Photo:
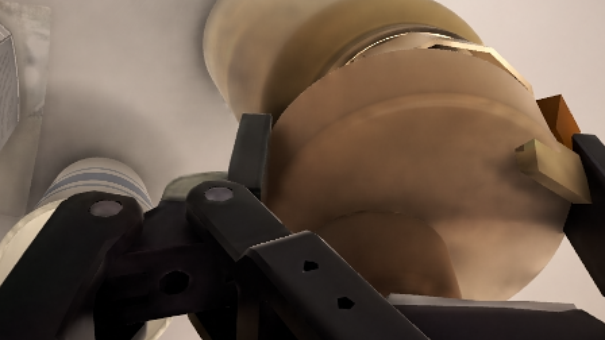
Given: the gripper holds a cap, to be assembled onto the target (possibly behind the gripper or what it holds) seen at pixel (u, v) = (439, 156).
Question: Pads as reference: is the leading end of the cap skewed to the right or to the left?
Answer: left

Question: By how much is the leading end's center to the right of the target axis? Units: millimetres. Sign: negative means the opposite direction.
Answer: -16.5

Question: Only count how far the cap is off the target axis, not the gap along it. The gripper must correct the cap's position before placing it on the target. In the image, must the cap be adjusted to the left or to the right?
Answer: To the right

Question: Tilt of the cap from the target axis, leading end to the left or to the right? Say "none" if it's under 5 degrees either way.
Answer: right

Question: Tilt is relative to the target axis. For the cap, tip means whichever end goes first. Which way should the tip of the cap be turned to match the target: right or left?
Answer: Left

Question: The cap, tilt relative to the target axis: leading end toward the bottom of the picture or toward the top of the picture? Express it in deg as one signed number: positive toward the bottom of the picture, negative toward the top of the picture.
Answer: -19

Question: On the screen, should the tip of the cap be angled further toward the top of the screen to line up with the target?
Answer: No
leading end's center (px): [403, 176]
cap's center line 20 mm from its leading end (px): [419, 228]
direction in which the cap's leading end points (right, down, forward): [-0.08, -0.55, 0.83]
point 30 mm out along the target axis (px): [491, 190]
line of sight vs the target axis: 30 degrees
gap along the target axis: 13.9 mm
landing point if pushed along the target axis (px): [385, 161]
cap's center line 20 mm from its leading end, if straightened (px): [435, 203]
